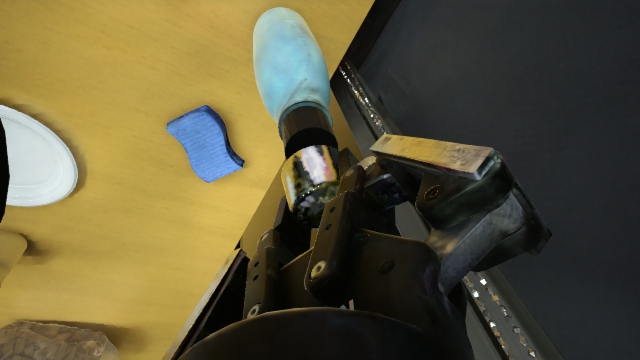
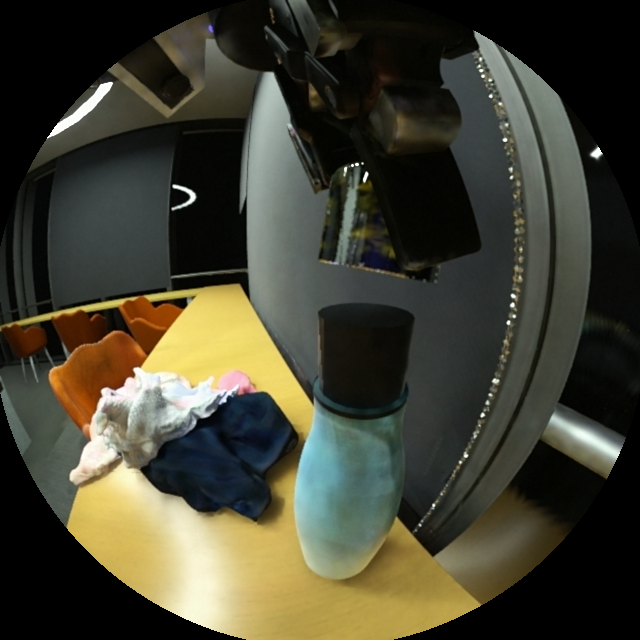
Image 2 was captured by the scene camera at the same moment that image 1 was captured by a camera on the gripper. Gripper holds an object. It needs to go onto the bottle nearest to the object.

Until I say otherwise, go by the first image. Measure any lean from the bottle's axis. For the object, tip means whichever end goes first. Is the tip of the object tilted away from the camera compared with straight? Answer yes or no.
no
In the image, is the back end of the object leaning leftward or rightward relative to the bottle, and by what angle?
Rightward, 4.0°
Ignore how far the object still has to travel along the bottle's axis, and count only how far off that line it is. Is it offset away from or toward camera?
Away
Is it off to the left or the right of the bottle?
left
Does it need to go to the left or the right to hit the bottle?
right
